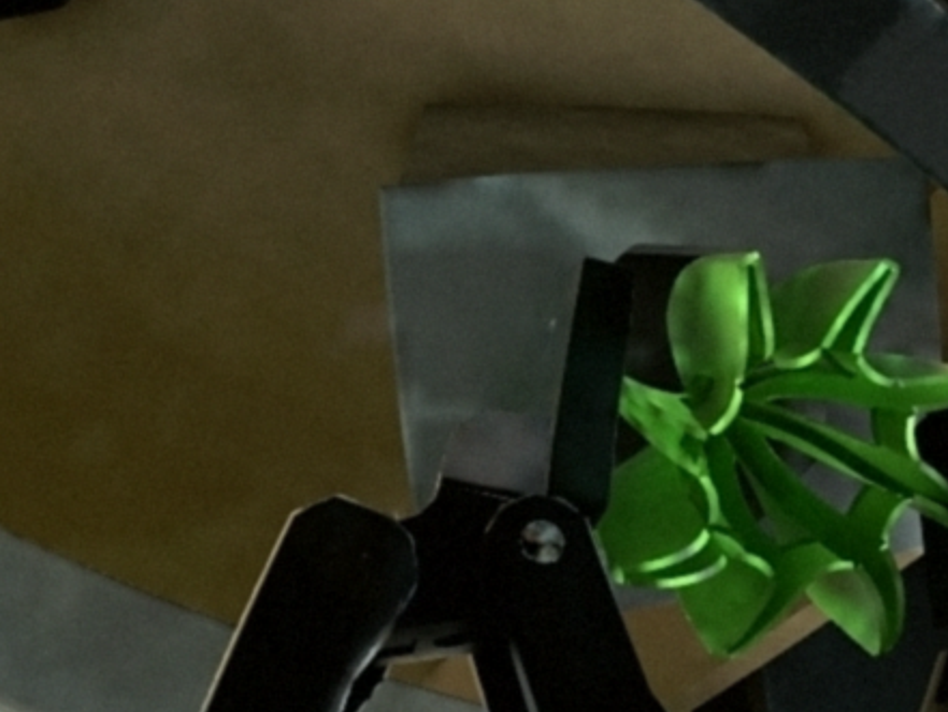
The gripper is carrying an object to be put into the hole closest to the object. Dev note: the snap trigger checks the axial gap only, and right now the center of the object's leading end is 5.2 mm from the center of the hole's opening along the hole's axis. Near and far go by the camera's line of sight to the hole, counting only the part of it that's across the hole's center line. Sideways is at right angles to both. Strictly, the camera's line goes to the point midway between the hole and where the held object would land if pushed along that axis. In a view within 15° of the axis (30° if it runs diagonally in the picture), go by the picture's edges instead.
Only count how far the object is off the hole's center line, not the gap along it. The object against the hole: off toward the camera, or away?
away

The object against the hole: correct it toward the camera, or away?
toward the camera
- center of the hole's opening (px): (690, 396)
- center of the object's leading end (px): (709, 406)
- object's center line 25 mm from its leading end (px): (757, 435)
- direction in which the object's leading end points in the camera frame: [-0.30, -0.12, 0.95]
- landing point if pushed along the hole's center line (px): (700, 403)
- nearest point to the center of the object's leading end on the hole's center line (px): (699, 399)
